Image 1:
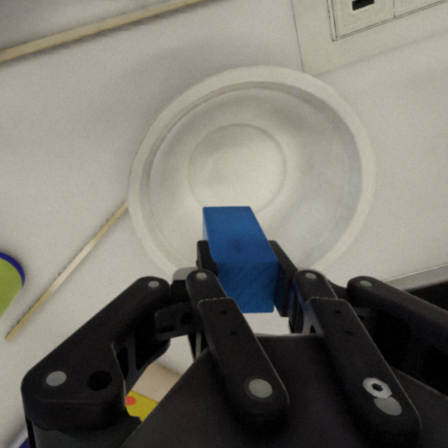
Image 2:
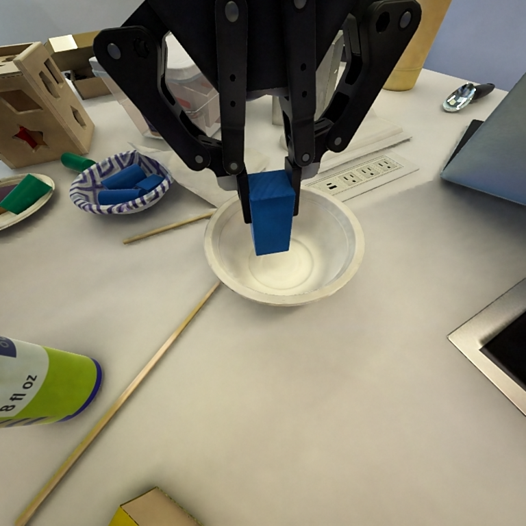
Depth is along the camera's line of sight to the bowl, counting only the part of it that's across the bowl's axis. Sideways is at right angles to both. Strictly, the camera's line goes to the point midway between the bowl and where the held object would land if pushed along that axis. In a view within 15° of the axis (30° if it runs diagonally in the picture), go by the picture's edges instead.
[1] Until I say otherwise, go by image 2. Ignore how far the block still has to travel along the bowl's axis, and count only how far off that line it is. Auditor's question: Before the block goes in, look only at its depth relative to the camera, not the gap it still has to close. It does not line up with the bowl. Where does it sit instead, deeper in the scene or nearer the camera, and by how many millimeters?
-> Nearer the camera, 19.4 mm
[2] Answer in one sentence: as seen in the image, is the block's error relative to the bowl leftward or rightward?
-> Its error is leftward.
